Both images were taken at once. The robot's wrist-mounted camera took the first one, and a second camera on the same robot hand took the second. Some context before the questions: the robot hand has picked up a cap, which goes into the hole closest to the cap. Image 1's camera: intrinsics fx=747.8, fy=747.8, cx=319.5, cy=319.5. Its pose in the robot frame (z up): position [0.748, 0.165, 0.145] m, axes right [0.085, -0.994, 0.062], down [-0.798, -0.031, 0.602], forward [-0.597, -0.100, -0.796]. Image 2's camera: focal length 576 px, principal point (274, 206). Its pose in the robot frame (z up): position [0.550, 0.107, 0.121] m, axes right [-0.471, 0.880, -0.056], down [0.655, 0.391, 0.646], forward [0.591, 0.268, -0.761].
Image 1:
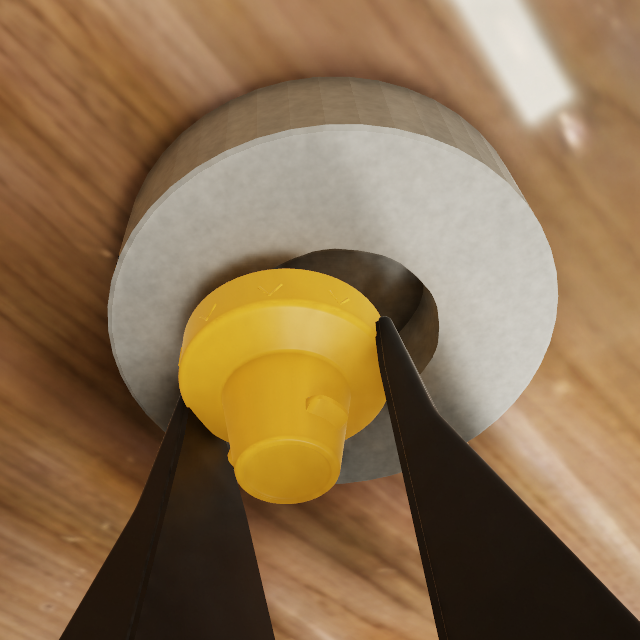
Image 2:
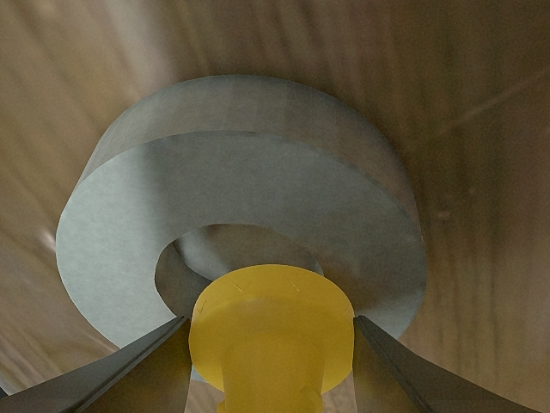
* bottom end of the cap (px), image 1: (285, 350)
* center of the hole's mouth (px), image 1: (335, 338)
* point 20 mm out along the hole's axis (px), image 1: (344, 405)
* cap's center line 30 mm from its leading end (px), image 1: (287, 470)
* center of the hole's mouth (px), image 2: (240, 287)
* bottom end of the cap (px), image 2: (273, 322)
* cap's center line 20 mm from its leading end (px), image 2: (271, 391)
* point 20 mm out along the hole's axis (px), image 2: (231, 353)
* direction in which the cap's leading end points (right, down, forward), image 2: [0.02, -0.61, 0.79]
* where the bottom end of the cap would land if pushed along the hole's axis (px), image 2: (274, 304)
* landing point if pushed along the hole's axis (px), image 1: (285, 332)

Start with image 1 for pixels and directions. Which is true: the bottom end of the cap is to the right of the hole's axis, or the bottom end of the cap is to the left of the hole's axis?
left

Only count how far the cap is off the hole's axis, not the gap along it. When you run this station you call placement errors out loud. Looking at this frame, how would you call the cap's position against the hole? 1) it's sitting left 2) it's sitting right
1

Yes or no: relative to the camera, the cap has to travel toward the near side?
No

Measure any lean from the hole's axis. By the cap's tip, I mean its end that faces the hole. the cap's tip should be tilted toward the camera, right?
no

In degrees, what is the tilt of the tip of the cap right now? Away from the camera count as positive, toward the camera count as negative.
-3°

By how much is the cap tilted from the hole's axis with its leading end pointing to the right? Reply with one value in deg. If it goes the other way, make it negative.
1

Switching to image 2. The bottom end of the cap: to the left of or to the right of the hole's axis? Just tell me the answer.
right

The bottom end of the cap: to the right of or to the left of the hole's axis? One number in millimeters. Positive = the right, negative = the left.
9.3

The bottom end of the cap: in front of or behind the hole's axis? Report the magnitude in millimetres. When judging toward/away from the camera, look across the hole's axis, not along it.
behind, 5.3 mm

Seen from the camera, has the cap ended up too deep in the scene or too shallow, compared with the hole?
Too deep
